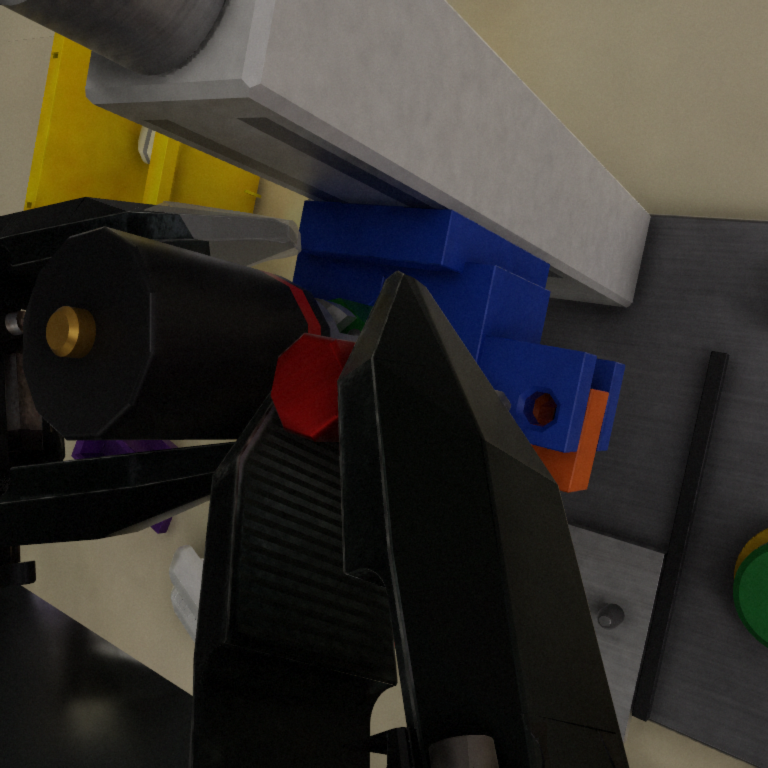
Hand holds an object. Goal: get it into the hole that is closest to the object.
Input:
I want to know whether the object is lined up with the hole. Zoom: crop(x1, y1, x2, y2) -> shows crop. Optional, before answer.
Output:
crop(460, 340, 590, 470)
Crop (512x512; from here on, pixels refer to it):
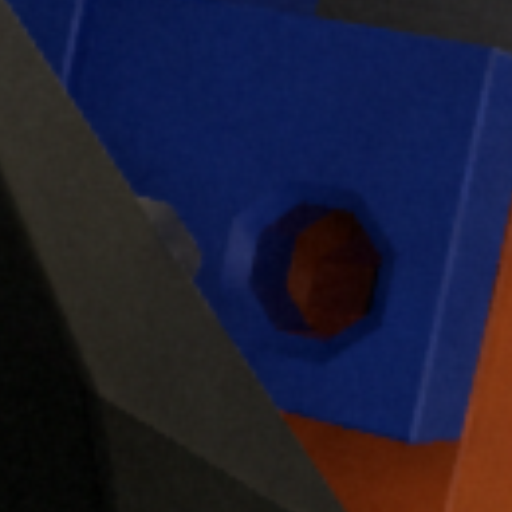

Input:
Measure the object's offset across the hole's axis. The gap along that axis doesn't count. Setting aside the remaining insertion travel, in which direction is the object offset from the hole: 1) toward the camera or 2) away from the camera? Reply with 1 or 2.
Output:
2

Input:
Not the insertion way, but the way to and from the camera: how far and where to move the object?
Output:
4.3 mm closer to the camera

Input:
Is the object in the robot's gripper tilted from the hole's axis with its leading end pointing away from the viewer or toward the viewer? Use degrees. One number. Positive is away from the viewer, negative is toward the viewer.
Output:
-3
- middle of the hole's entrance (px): (307, 270)
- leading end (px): (181, 258)
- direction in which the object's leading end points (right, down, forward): [0.60, 0.07, 0.80]
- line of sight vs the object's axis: 27°
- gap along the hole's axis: 7.4 mm
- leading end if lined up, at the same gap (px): (255, 265)
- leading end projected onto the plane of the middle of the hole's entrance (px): (234, 263)
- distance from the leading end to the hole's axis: 4.3 mm
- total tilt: 3°
